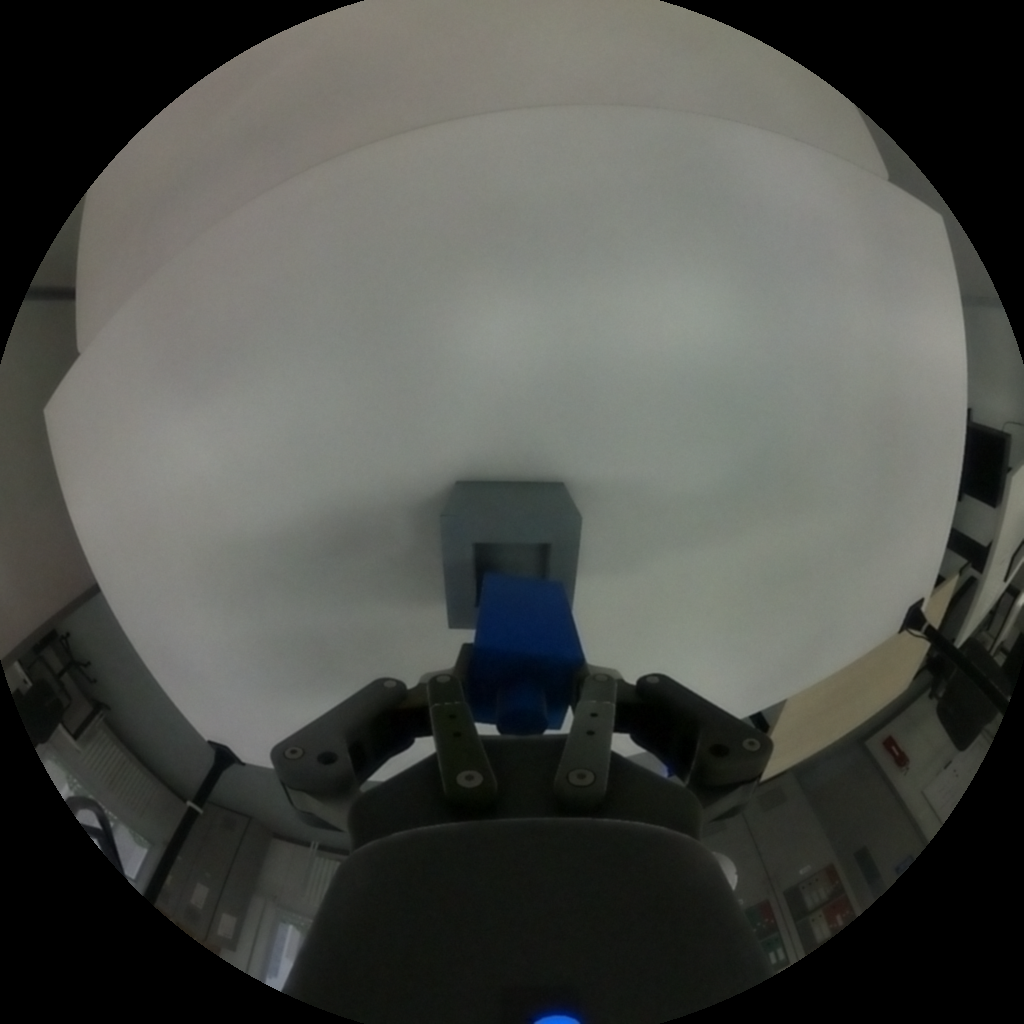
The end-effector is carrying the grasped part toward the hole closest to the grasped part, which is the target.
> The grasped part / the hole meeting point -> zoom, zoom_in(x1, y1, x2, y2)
zoom_in(320, 440, 690, 810)
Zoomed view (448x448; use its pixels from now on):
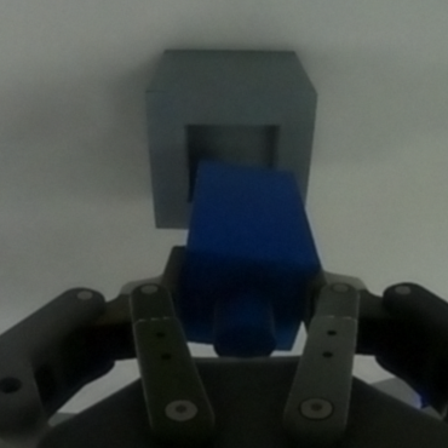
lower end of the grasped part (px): [240, 207]
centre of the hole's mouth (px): [231, 166]
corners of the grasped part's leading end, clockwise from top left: [199, 159], [295, 172], [276, 249], [188, 238]
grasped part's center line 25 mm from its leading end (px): [241, 236]
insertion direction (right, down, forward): [-0.02, -0.35, 0.94]
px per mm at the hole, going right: 1.8
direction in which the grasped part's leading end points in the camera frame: [0.00, -0.26, 0.97]
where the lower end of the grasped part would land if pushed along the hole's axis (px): [237, 165]
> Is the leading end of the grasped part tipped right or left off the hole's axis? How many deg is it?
1 degree right
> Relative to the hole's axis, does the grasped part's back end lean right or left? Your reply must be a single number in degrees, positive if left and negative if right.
1
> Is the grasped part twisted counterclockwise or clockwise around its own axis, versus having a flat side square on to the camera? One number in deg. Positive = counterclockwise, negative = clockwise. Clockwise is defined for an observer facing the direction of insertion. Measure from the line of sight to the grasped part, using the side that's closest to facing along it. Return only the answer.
-11
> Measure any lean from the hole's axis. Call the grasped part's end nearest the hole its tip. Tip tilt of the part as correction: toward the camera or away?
As correction, the tip should be tilted 6° toward the camera.
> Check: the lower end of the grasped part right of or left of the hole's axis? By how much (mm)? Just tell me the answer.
3.5 mm right
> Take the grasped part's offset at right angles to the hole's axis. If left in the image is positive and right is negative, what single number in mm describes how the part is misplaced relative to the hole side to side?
-3.5 mm
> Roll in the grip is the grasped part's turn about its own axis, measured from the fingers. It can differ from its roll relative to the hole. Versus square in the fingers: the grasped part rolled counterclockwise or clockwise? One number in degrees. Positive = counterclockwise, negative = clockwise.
-9
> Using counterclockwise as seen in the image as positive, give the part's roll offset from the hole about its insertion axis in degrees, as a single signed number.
-8
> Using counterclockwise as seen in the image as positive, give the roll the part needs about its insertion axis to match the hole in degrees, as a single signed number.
8
